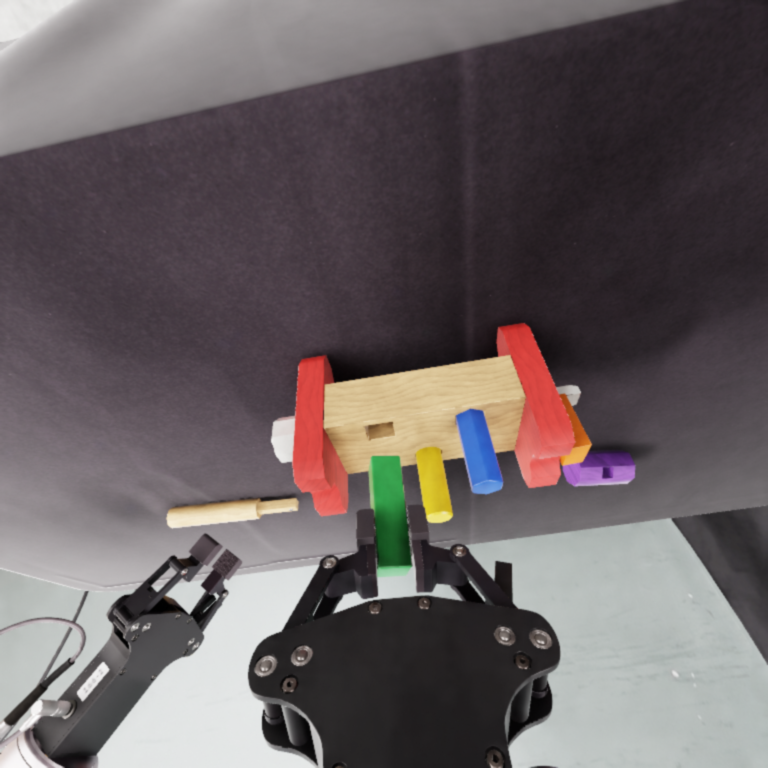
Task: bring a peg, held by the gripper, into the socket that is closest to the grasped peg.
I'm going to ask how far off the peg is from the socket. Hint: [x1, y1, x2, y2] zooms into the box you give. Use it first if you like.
[270, 380, 490, 600]
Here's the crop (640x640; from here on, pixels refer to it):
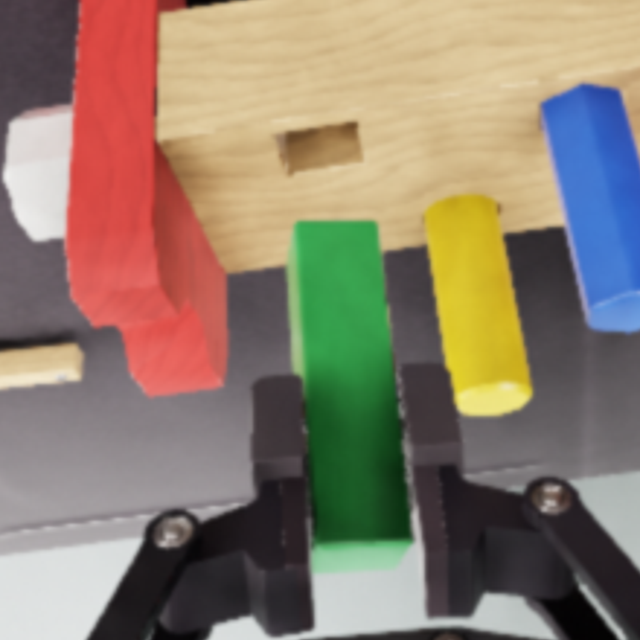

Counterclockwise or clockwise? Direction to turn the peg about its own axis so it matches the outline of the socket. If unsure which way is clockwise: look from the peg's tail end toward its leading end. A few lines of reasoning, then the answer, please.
Across its leading end, its midline runs from (289, 238) to (372, 237)
Matched to the socket, that would run from (289, 243) to (372, 232)
So it's rolled about 16° clockwise
=> counterclockwise

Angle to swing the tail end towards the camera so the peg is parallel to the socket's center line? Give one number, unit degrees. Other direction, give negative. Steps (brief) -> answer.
If it were straight, the peg would be seen about 63° from end-on
It's seen about 62° from end-on
Its tail end leans 63 - 62 = 1° towards the camera, so its leading end points away from the camera
=> -1

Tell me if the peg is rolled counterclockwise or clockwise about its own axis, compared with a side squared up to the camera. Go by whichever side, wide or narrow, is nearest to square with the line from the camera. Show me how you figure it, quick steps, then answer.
Across its leading end, its midline runs from (289, 238) to (372, 237)
Square to the camera, that would run from (289, 241) to (372, 234)
So it's rolled about 10° clockwise
=> clockwise

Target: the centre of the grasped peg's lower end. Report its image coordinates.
(331, 238)

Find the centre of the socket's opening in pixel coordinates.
(320, 149)

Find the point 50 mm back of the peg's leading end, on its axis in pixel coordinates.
(357, 532)

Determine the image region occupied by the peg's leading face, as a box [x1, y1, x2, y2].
[285, 216, 378, 258]

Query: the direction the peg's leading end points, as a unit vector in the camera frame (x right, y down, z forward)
[-0.08, -0.77, 0.63]

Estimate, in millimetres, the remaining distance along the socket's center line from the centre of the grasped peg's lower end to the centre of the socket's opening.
20.0 mm

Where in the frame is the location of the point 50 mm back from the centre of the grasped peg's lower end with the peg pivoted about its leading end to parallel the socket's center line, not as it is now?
(357, 533)

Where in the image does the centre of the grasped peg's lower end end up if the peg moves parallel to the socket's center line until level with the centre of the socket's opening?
(322, 143)
